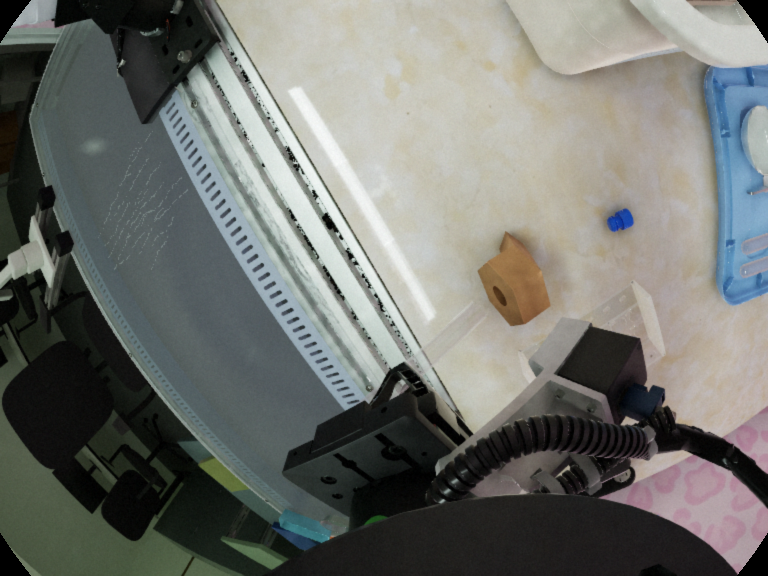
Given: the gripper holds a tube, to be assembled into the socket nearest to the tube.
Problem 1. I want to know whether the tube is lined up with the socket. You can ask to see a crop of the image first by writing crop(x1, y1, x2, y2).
crop(380, 260, 510, 390)
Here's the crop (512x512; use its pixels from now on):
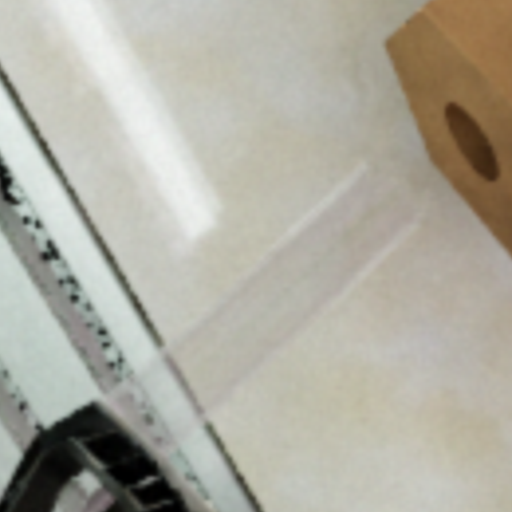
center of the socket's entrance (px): [471, 142]
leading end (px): [391, 193]
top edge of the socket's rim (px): [447, 103]
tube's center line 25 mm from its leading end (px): [289, 289]
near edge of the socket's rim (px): [484, 133]
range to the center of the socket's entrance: 22.4 cm
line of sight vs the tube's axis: 75 deg
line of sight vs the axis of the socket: 71 deg
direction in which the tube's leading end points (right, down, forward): [0.75, -0.65, 0.08]
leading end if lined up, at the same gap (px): [395, 191]
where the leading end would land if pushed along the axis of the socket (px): [466, 145]
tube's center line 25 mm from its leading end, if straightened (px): [273, 267]
